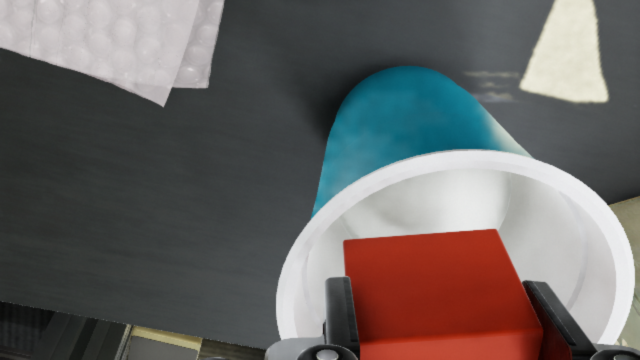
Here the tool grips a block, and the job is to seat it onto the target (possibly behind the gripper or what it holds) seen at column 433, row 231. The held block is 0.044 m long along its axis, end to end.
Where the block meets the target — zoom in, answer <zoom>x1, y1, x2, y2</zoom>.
<zoom>280, 110, 530, 360</zoom>
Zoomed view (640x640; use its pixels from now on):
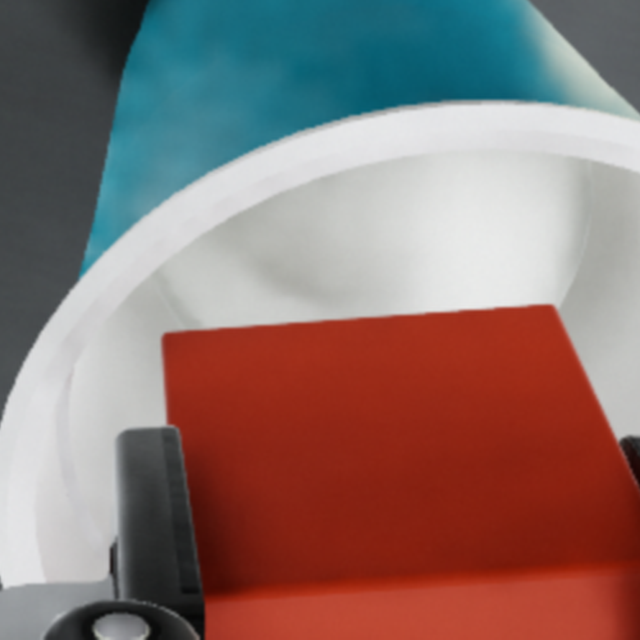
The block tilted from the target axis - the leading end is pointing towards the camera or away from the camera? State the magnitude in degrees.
1° away
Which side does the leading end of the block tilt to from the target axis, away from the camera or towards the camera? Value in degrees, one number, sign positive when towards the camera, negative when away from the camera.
-1
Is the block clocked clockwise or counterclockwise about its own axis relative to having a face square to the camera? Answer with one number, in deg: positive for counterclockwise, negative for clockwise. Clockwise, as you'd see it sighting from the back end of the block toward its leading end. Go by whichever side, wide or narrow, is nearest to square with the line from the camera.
-9
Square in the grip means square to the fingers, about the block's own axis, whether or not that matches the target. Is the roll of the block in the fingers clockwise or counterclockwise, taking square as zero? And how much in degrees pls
6° counterclockwise
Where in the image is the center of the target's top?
[392, 310]
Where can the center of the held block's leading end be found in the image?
[359, 473]
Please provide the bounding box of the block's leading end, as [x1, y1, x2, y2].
[159, 299, 556, 628]
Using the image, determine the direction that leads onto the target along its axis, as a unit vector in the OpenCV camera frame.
[-0.01, -0.48, 0.88]
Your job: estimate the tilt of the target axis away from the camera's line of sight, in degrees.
34
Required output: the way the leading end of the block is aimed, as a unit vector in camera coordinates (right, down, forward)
[-0.01, -0.46, 0.89]
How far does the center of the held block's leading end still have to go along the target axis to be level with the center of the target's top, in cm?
3.16 cm
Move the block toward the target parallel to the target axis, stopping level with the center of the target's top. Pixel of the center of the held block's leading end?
[326, 322]
